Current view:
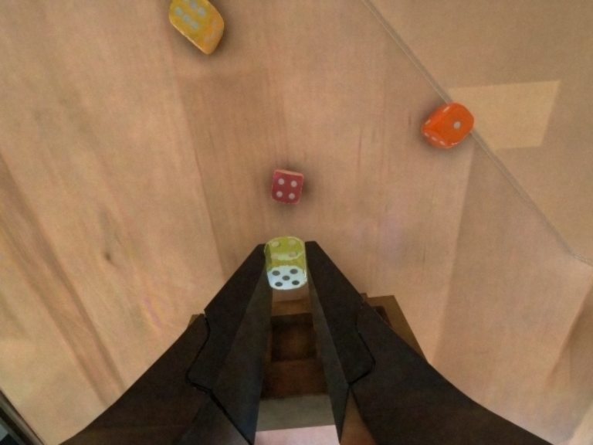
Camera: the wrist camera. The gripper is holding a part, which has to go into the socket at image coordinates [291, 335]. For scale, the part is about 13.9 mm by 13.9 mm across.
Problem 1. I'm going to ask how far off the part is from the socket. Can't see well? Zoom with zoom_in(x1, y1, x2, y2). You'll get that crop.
zoom_in(180, 210, 380, 410)
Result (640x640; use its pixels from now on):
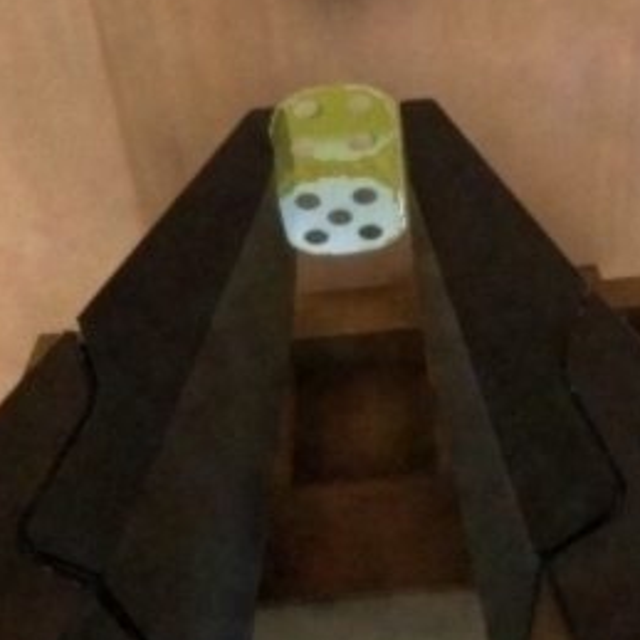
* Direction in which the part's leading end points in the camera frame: [0.10, 0.79, 0.60]
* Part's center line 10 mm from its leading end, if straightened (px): [337, 144]
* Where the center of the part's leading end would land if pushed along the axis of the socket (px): [364, 308]
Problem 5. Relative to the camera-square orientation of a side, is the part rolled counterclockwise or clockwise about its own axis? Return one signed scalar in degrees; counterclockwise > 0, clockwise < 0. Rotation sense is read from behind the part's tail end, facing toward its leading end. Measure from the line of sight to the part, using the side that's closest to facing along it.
-8
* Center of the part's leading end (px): [347, 207]
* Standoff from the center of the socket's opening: 19.3 mm
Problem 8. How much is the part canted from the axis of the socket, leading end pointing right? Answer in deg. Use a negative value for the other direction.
1
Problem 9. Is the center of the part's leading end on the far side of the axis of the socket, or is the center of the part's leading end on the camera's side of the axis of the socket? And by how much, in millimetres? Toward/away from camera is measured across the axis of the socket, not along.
12.3 mm to the far side
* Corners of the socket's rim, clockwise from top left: [286, 339], [423, 326], [439, 473], [276, 488]
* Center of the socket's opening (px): [356, 400]
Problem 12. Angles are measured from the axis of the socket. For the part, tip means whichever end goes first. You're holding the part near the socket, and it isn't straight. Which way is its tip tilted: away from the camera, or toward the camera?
away
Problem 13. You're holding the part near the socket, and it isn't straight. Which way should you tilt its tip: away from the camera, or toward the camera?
toward
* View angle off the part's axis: 40°
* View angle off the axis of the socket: 30°
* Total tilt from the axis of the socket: 5°
